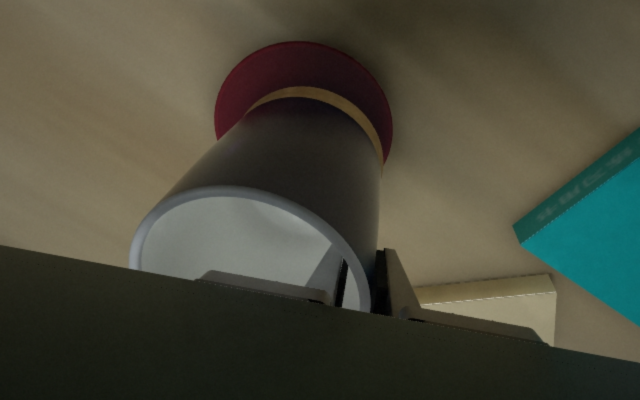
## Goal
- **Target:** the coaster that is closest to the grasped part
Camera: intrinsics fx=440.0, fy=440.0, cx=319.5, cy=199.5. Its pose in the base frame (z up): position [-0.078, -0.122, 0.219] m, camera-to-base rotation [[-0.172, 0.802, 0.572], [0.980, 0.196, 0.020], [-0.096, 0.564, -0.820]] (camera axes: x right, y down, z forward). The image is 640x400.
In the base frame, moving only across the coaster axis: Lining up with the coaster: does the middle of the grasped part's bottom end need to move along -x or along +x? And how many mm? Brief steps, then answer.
Move right ≈ -6.1 mm, along [0.08, 1.00, 0.00]
Move farther from the camera ≈ -10.9 mm, along [1.00, -0.08, 0.00]
x: -6.1 × 0.08 + -10.9 × 1.0 = -11.4 mm
So: -x, 11.4 mm
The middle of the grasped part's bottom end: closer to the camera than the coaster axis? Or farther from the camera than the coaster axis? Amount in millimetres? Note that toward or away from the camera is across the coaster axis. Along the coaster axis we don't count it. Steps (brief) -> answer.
Leading end at [307, 161], coaster at [302, 134]
Gap along the axis ≈ 5.8 mm
Pushed straight on, it lands at [308, 155]
Its miss has a component of 18.9 px farther from the camera
Scale that way ≈ 1.73 px/mm
Offset = 18.9 / 1.73 = 10.9 mm
So: Farther, 10.9 mm
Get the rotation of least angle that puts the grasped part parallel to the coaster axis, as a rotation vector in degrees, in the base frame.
[-5, 4, 0]
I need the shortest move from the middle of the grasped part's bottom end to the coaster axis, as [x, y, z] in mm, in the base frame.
[-11.3, -5.2, 0.0]
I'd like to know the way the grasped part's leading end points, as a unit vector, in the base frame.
[0.06, 0.08, -0.99]
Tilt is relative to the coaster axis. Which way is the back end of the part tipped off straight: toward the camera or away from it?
The back end is tipped toward the camera.
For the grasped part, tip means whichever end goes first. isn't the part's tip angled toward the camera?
no
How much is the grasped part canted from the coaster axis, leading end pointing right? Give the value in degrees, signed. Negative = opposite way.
+5
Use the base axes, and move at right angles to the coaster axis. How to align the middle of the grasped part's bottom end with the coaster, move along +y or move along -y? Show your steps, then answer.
Move right ≈ -6.1 mm, along [0.08, 1.00, 0.00]
Move farther from the camera ≈ -10.9 mm, along [1.00, -0.08, 0.00]
y: -6.1 × 1.0 + -10.9 × -0.08 = -5.2 mm
So: -y
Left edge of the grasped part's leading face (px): [235, 138]
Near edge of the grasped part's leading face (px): [327, 89]
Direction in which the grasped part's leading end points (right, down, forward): [0.17, -0.49, 0.85]
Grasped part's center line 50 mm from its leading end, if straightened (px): [292, 220]
